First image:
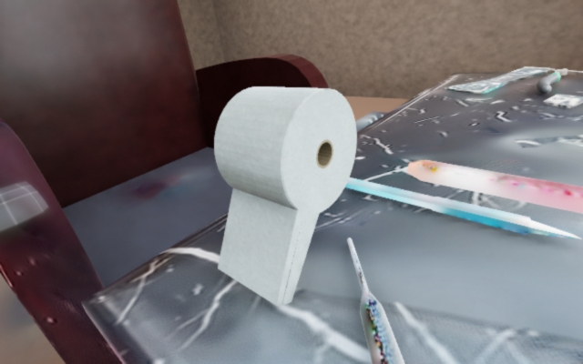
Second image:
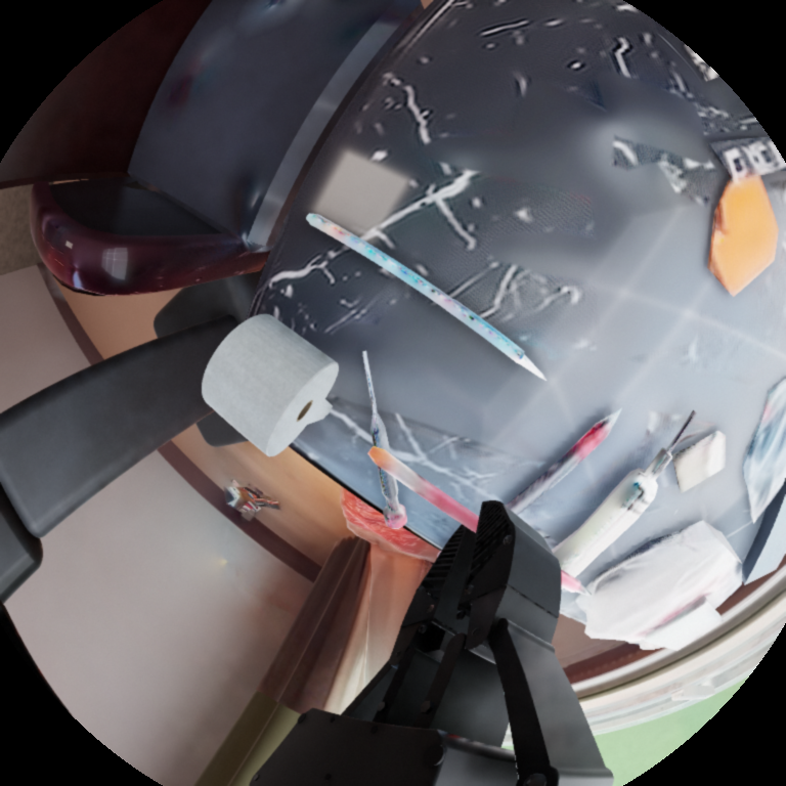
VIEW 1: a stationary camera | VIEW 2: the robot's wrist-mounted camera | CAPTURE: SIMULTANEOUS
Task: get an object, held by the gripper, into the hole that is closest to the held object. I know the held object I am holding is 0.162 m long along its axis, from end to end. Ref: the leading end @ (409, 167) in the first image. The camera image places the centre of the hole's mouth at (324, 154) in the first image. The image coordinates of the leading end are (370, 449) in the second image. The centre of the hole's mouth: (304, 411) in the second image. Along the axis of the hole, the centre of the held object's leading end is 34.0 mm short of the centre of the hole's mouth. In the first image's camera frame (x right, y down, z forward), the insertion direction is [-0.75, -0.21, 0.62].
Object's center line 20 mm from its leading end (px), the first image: (472, 179)
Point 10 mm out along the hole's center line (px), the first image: (345, 158)
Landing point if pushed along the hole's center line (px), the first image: (330, 153)
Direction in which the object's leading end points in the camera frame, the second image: [-0.80, -0.60, 0.01]
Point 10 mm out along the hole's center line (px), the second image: (322, 424)
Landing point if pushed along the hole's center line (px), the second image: (308, 404)
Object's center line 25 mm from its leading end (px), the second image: (415, 482)
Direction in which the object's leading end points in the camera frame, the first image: [-0.74, -0.21, 0.64]

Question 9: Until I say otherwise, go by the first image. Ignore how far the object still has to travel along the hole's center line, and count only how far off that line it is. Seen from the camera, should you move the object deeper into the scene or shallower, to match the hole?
Shallower

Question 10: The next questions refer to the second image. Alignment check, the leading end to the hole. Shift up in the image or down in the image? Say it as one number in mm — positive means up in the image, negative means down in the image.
-3.5

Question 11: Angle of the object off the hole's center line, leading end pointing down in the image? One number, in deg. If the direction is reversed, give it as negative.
-1
